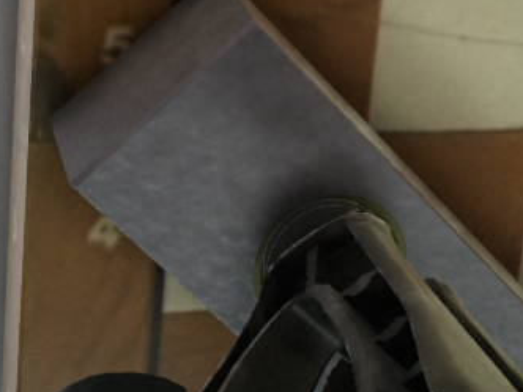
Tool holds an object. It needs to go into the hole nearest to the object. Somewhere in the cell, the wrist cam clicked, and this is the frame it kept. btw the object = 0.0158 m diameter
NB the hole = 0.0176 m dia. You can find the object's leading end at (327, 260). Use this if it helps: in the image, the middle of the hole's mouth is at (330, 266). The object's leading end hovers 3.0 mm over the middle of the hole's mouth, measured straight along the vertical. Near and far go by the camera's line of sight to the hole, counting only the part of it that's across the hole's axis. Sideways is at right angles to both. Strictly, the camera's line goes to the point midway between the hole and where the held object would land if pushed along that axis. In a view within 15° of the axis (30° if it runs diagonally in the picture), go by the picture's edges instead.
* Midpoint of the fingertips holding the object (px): (371, 285)
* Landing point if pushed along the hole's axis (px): (320, 248)
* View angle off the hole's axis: 34°
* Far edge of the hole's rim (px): (360, 319)
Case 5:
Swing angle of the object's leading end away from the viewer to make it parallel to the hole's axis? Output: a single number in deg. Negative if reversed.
-10
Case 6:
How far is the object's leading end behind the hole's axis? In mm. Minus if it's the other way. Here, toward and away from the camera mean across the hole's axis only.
-3.0
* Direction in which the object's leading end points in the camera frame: [-0.20, -0.18, 0.96]
